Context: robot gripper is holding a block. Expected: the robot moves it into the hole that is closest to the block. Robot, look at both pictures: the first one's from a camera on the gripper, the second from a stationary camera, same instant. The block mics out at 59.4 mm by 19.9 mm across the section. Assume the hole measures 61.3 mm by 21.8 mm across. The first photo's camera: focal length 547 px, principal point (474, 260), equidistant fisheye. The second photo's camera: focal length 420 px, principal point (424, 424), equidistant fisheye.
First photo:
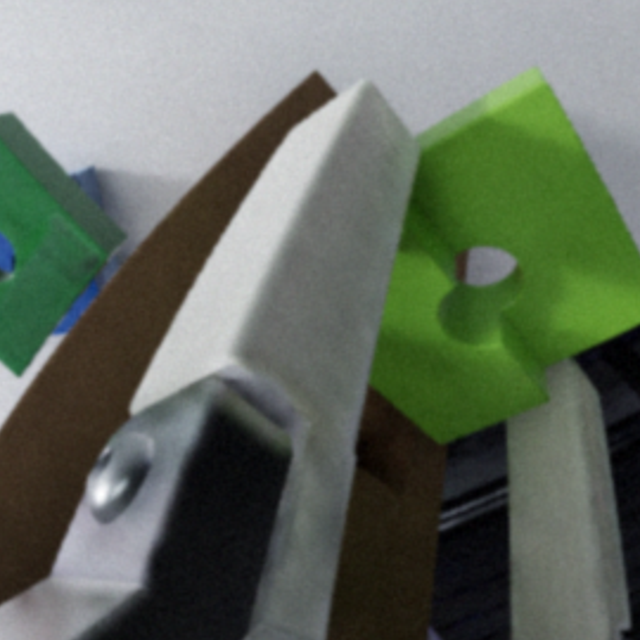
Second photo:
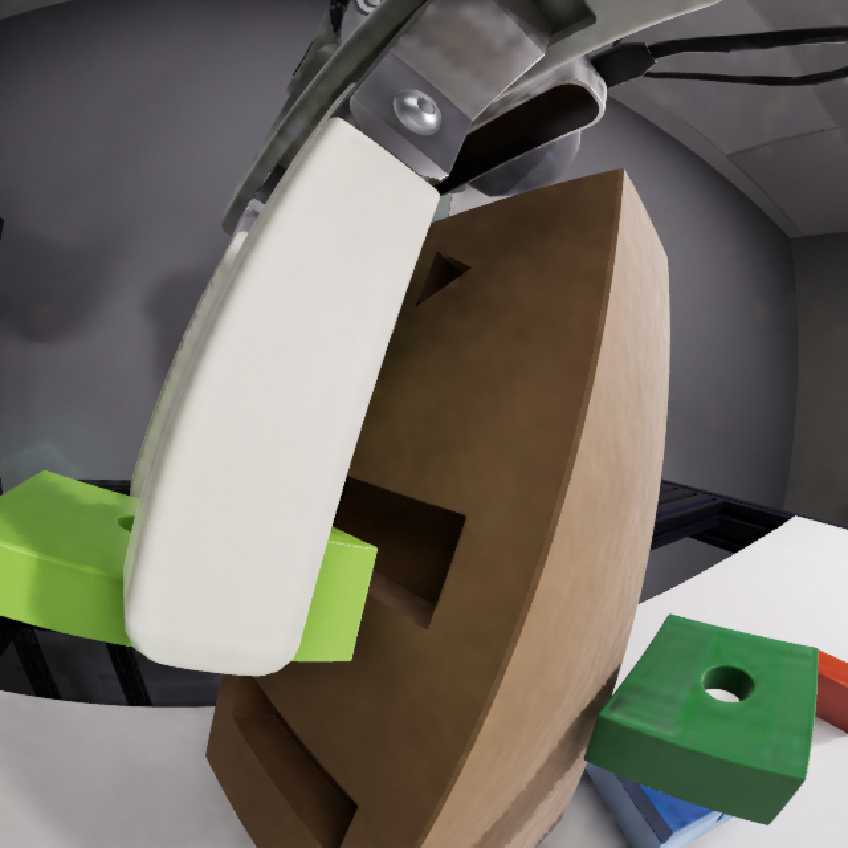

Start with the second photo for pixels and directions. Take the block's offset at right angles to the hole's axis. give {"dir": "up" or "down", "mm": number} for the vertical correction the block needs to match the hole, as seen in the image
{"dir": "up", "mm": 9}

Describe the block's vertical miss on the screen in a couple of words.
Too far down

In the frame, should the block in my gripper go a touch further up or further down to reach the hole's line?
up

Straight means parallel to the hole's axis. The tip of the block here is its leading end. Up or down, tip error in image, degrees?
Up 3°

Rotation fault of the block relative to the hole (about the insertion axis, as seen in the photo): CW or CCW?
CCW

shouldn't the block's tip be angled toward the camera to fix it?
no

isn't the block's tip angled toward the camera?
yes

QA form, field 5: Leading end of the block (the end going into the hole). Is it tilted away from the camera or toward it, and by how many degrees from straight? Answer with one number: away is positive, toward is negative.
-5°

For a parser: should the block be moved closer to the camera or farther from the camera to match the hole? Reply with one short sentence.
It should be moved closer to the camera.

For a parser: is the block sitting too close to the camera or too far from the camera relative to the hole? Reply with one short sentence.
It is too far from the camera.

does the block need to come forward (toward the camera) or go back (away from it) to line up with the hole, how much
forward, 3 mm
